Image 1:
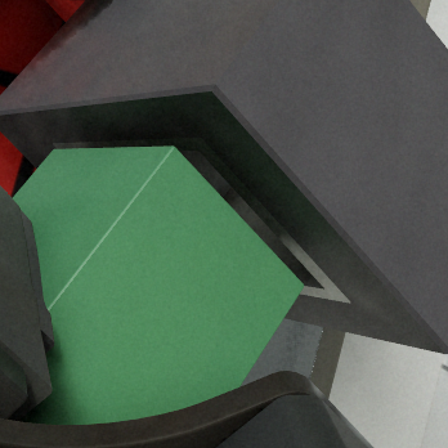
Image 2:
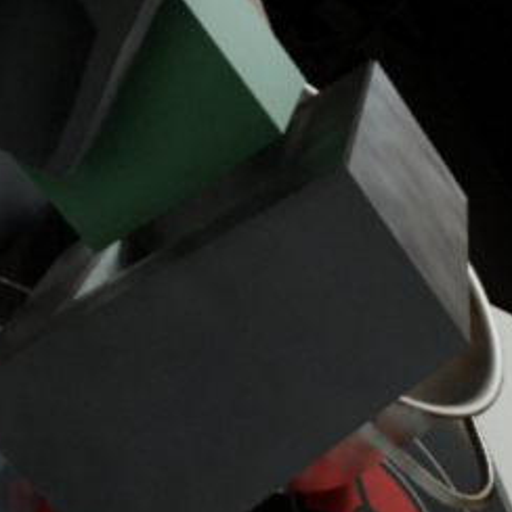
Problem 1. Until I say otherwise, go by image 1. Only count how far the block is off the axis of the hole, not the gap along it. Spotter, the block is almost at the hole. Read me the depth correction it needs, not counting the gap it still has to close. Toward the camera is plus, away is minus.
-6 mm

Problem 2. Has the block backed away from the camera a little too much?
No

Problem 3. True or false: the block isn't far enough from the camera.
True

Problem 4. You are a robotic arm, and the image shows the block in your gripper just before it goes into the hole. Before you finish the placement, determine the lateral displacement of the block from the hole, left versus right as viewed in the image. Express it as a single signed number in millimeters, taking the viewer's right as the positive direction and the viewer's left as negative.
-2 mm

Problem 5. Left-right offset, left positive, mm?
2 mm

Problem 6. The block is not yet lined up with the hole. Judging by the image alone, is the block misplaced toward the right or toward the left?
Toward the left
